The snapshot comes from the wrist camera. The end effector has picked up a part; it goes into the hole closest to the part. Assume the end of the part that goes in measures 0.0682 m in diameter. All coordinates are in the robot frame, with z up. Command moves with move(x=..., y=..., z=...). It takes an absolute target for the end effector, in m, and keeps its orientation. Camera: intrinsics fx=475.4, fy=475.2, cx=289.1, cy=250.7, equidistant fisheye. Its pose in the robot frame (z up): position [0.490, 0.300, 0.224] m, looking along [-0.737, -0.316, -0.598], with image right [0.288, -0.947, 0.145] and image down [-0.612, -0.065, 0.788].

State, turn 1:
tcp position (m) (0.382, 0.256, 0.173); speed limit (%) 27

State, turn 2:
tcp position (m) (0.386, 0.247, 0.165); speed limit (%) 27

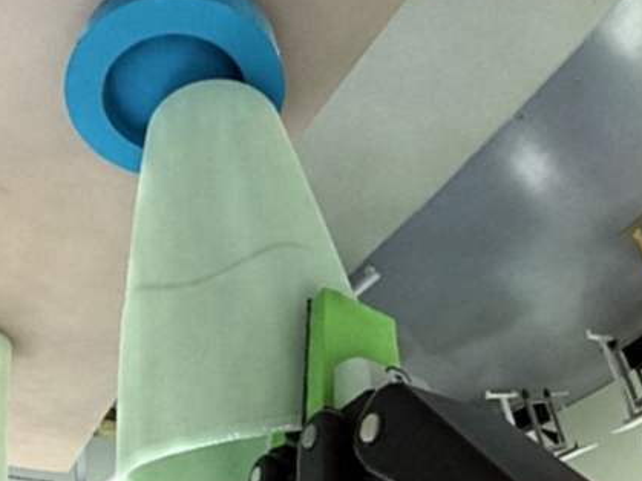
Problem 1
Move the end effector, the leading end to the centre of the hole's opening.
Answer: move(x=0.403, y=0.270, z=0.162)
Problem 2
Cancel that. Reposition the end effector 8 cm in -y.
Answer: move(x=0.386, y=0.167, z=0.165)
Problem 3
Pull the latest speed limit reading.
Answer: 27%
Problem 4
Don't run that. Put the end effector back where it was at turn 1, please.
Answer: move(x=0.382, y=0.256, z=0.173)
